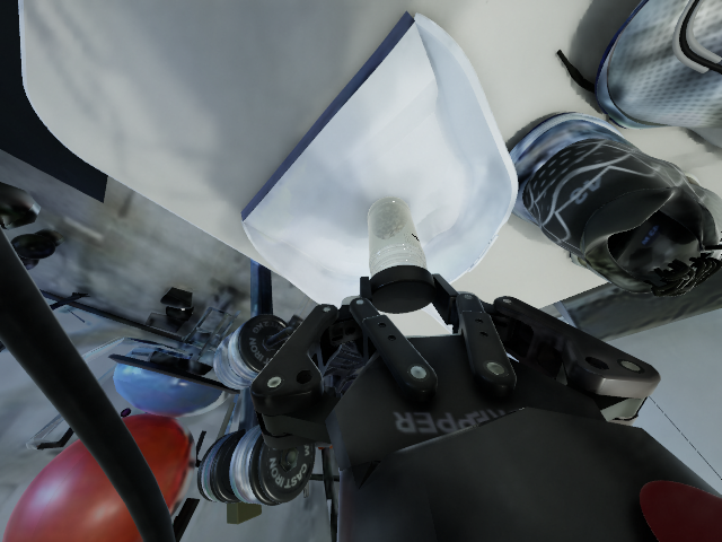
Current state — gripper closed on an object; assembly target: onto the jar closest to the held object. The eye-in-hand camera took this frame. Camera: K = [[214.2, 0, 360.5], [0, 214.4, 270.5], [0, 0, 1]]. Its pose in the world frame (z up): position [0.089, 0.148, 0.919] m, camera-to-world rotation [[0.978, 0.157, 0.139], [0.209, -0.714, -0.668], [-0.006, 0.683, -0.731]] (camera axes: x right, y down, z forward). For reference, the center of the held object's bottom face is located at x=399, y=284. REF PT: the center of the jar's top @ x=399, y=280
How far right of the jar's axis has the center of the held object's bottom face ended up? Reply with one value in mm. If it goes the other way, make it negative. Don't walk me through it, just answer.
-1
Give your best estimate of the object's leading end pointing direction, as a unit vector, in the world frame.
[-0.07, 0.17, -0.98]
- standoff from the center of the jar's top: 6 mm
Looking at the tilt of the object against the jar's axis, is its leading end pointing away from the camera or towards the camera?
towards
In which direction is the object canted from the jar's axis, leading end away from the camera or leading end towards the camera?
towards
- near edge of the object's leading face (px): x=396, y=265
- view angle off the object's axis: 58°
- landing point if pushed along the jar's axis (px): x=398, y=279
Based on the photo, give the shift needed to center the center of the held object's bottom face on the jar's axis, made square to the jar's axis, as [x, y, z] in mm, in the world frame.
[0.9, -0.4, 0.0]
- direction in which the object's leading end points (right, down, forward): [-0.03, -0.80, 0.60]
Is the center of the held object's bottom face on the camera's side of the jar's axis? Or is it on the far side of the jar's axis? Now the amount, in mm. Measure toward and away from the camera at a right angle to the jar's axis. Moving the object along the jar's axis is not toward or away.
1 mm to the camera's side
